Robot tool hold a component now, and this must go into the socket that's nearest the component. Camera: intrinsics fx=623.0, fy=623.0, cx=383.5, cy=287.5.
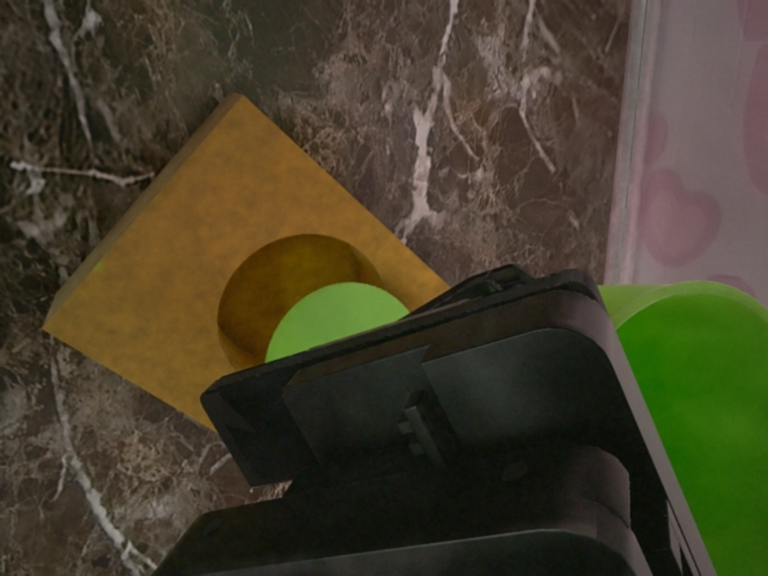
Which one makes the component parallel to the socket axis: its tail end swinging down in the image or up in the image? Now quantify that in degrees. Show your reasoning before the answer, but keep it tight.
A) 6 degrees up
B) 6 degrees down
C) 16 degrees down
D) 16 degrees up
Leading end at (349, 370)
50 mm back along its center line: (406, 390)
If it were straight, that would be at (388, 429)
The difference has a component of 32.8 px up in the image
At about 2.45 px/mm, that's 32.8 / 2.45 = 13.4 mm
Its tail end leans asin(13.4 / 50) = 16° that way, so its leading end points down in the image
=> C
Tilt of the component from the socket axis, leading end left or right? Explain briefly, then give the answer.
Leading end at (349, 370)
50 mm back along its center line: (406, 390)
If it were straight, that would be at (388, 429)
The difference has a component of 19.7 px right
At about 2.65 px/mm, that's 19.7 / 2.65 = 7.4 mm
Its tail end leans asin(7.4 / 50) = 9° that way, so its leading end points left
=> Left
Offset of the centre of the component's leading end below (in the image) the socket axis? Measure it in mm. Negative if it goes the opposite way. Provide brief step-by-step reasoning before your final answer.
Leading end at (349, 370), socket at (305, 317)
Gap along the axis ≈ 20.1 mm
Pushed straight in, it lands at (336, 351)
Its miss has a component of 37.5 px down in the image
Scale that way ≈ 2.04 px/mm
Offset = 37.5 / 2.04 = 18.4 mm
=> 18.4
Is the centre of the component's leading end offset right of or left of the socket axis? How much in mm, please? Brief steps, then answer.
Leading end at (349, 370), socket at (305, 317)
Gap along the axis ≈ 20.1 mm
Pushed straight in, it lands at (336, 351)
Its miss has a component of 29.6 px right
Scale that way ≈ 2.18 px/mm
Offset = 29.6 / 2.18 = 13.6 mm
=> 13.6 mm right
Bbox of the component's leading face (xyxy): [263, 282, 424, 457]
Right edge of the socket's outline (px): (386, 307)
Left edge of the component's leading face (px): (263, 386)
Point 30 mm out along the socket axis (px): (322, 344)
